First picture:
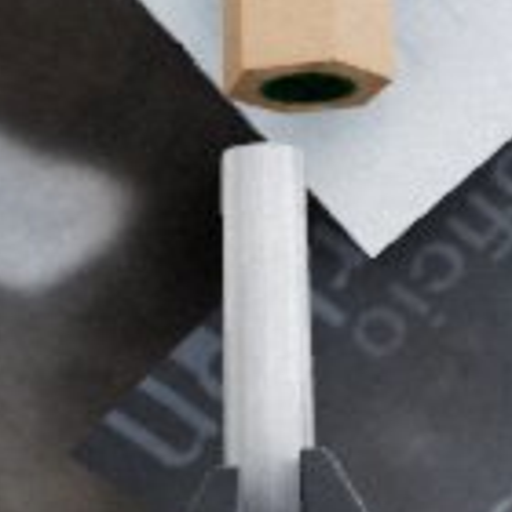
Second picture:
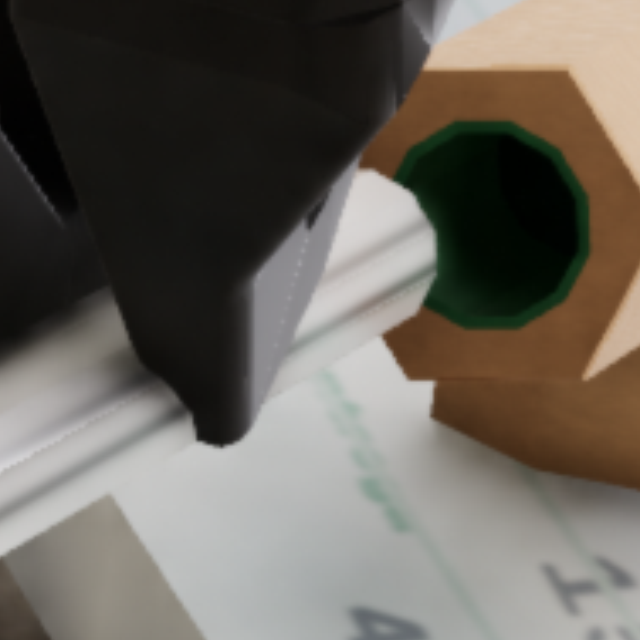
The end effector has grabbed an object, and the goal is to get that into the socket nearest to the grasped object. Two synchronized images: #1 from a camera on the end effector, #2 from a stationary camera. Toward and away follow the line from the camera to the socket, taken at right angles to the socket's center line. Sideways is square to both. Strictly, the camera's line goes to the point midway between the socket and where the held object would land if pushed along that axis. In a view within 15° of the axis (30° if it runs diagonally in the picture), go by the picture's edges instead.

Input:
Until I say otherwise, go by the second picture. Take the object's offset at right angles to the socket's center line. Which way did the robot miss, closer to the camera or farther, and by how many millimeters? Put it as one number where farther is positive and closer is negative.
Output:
+5.5 mm

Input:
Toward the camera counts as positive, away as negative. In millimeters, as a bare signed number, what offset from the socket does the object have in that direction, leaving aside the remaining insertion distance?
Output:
-5.5

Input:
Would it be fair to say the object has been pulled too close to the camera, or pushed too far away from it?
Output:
pushed
